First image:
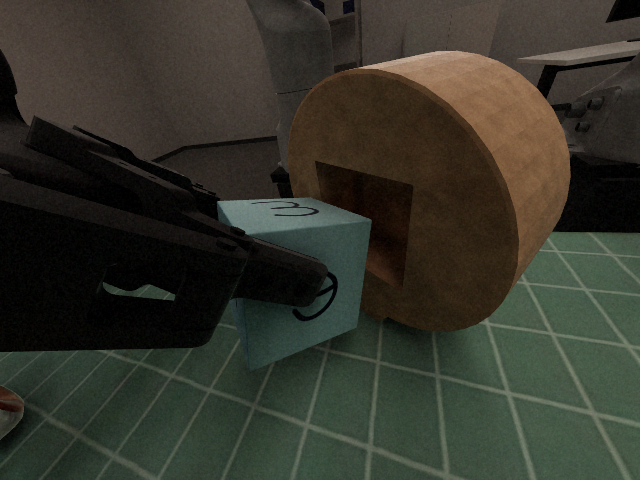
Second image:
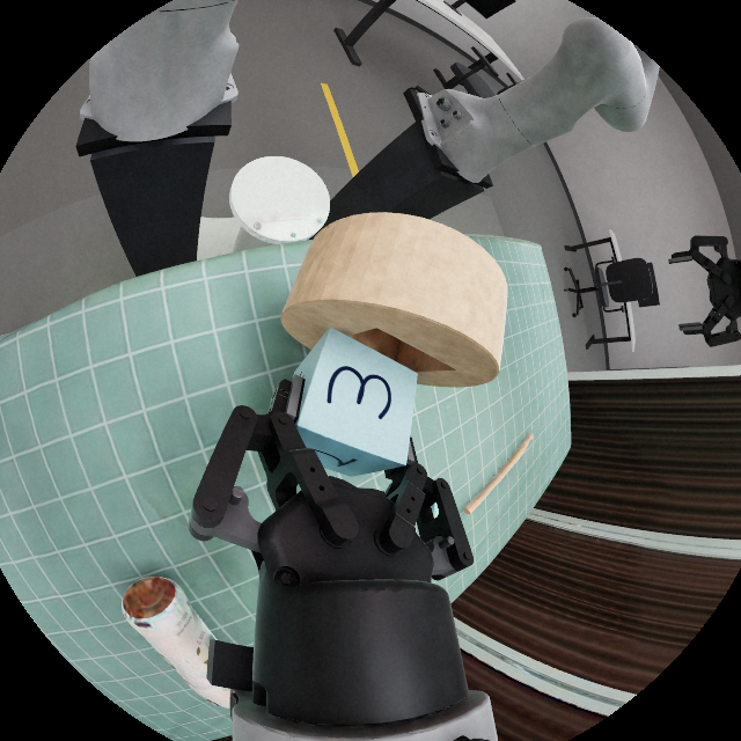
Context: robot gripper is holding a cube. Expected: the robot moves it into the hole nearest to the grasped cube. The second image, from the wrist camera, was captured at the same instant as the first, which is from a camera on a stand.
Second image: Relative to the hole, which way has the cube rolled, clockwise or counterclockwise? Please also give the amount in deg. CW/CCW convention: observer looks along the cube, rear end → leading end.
Counterclockwise, 8 degrees

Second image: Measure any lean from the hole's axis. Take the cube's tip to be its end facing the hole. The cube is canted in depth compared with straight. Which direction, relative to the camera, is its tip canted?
Away from the camera

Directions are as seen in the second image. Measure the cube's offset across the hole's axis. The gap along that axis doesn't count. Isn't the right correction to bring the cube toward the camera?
Yes

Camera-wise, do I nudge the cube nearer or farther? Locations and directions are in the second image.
nearer

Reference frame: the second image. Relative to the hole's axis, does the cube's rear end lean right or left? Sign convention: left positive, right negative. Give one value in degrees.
-2
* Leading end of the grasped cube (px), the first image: (331, 255)
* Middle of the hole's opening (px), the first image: (357, 225)
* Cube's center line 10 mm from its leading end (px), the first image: (319, 258)
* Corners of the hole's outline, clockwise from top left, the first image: (314, 160), (413, 185), (402, 292), (329, 245)
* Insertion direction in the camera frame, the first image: [0.77, -0.48, 0.42]
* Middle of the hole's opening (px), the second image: (387, 355)
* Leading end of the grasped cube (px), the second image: (351, 371)
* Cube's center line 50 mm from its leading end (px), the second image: (335, 434)
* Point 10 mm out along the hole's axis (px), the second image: (383, 369)
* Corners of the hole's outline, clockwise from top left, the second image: (323, 343), (376, 327), (456, 370), (393, 373)
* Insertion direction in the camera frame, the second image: [0.26, -0.94, 0.21]
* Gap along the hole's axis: 15.4 mm
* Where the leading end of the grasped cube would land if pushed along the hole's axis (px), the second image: (357, 352)
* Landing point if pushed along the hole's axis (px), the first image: (347, 245)
